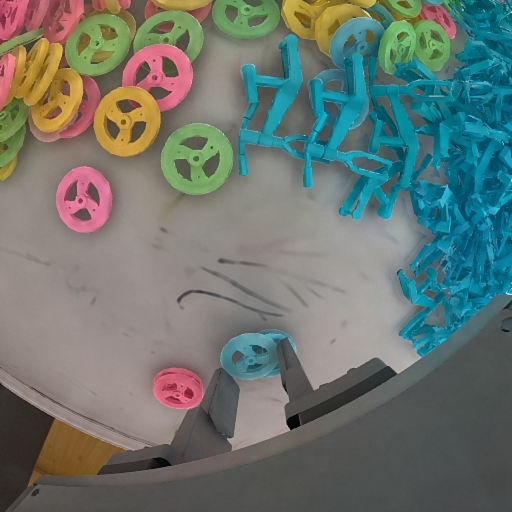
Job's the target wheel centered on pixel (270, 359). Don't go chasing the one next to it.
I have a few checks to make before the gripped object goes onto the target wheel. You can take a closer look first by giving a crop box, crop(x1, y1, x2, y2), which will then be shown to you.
crop(160, 280, 310, 430)
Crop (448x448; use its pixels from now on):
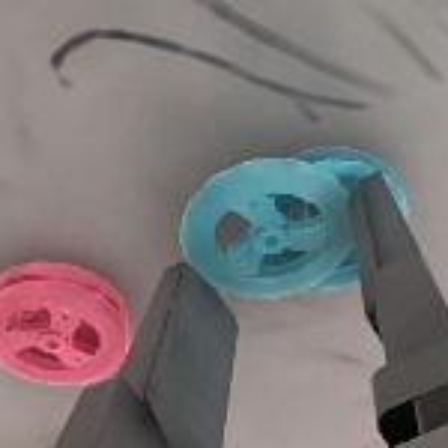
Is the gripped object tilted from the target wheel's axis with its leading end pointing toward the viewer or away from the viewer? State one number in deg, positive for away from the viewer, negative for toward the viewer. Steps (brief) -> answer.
If it were straight, the gripped object would be seen about 41° from end-on
It's seen about 41° from end-on
Its tail end leans 41 - 41 = 0°
=> 0
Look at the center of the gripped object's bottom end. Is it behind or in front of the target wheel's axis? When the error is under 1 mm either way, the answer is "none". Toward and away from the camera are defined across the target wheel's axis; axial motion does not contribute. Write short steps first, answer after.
Leading end at [268, 223], target wheel at [329, 238]
Gap along the axis ≈ 0.7 mm
Pushed straight on, it lands at [267, 220]
Its miss has a component of 31.1 px toward the viewer
Scale that way ≈ 4.06 px/mm
Offset = 31.1 / 4.06 = 7.7 mm
=> in front
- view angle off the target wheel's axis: 44°
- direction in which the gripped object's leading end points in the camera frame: [-0.14, -0.32, 0.94]
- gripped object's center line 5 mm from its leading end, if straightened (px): [272, 241]
